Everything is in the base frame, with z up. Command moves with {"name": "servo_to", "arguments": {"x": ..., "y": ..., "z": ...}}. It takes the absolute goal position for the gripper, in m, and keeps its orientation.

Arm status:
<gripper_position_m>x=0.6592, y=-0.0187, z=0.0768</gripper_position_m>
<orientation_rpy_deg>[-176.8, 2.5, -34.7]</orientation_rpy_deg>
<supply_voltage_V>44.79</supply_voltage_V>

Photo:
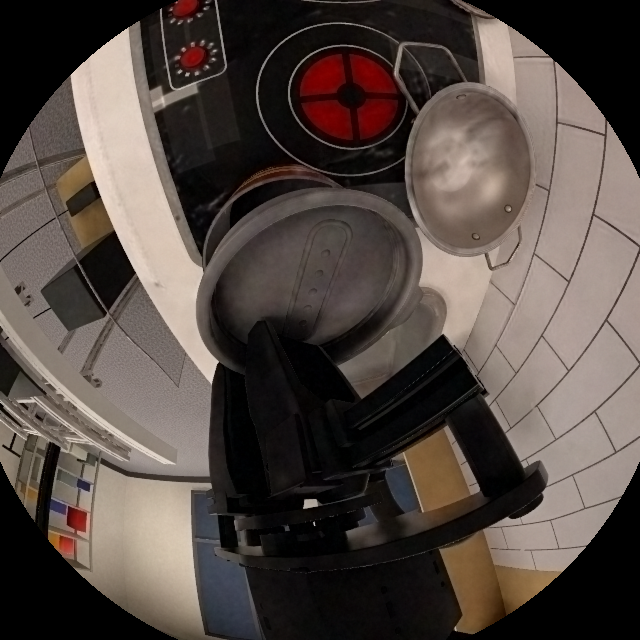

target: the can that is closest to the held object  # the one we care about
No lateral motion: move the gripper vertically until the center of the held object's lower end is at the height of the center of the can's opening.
{"name": "servo_to", "arguments": {"x": 0.6592, "y": -0.0187, "z": 0.0612}}
